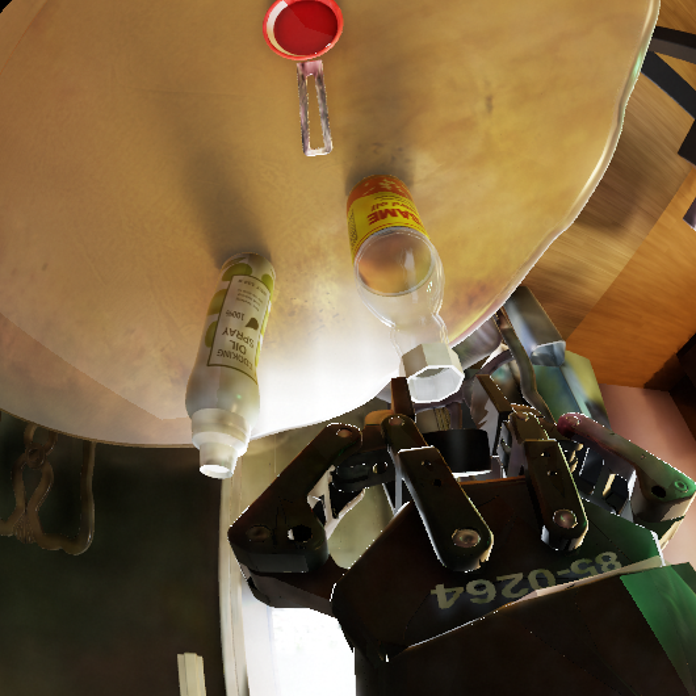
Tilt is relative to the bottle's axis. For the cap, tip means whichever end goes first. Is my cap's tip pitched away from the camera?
No.
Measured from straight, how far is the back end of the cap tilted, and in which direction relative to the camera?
17°, away from the camera
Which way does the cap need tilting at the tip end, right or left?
Left
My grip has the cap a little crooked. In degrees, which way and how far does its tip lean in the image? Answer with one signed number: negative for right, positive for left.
-9°
